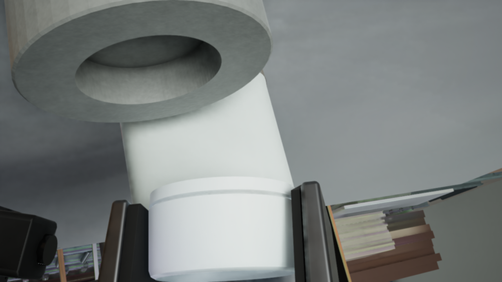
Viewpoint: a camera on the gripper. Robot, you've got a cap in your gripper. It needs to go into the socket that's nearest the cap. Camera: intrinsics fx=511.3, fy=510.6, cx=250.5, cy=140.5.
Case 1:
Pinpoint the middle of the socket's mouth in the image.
x=150, y=73

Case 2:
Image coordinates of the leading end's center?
x=223, y=194

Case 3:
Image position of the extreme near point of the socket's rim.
x=139, y=37

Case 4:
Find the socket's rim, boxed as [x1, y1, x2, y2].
[75, 35, 221, 104]

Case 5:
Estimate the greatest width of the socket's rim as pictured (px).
148 px

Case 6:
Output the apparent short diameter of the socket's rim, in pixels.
66 px

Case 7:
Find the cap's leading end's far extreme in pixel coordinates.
x=223, y=209

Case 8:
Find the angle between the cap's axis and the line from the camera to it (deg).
77°

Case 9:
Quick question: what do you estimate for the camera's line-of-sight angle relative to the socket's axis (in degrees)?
63°

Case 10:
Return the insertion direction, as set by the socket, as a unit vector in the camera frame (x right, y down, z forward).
[-0.22, -0.93, 0.29]

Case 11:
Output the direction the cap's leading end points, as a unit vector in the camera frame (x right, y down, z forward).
[-0.05, -0.95, 0.32]

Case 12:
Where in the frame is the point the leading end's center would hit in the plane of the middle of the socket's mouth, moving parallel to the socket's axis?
x=196, y=70

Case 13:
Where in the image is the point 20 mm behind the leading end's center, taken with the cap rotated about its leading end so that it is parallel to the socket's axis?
x=240, y=272

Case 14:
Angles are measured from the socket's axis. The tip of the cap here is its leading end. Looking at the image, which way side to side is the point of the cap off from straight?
Right

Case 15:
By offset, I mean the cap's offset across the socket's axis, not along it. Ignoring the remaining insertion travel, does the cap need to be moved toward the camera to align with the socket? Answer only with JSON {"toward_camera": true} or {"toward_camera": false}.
{"toward_camera": true}

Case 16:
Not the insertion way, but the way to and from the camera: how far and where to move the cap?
3 mm closer to the camera

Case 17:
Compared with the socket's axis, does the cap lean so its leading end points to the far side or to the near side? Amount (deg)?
Far side, 1°
